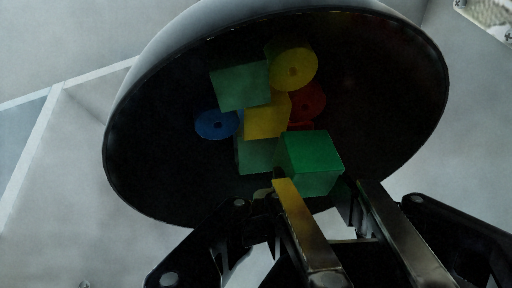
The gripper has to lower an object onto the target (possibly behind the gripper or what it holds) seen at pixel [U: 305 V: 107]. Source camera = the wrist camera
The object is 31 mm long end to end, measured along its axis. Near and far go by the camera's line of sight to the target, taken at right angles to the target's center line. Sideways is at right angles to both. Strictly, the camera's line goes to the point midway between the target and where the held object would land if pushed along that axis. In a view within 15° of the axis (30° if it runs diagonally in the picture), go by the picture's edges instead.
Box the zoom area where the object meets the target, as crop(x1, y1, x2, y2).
crop(190, 60, 360, 230)
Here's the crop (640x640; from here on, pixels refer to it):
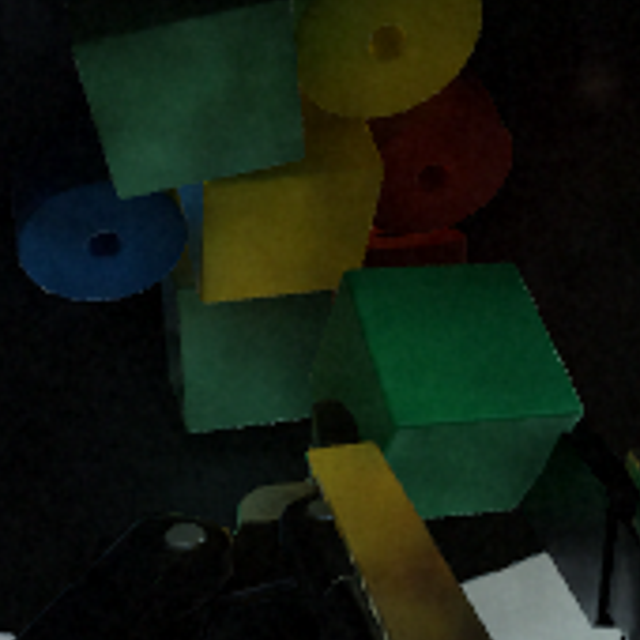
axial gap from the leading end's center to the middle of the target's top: 26.9 mm
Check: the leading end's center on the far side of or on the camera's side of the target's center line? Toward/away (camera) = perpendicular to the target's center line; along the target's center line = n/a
far side
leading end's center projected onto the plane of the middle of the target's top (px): (367, 216)
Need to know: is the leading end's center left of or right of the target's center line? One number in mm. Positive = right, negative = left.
-14.6
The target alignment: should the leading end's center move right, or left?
right
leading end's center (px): (406, 322)
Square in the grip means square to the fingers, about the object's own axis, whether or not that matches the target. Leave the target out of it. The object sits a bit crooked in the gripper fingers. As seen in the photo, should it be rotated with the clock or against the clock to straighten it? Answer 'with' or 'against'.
against
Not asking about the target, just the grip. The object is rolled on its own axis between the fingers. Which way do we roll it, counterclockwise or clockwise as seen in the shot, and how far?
Counterclockwise, 9°
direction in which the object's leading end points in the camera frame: [-0.18, -0.77, 0.61]
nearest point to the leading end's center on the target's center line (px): (480, 283)
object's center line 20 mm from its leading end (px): (439, 414)
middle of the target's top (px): (433, 178)
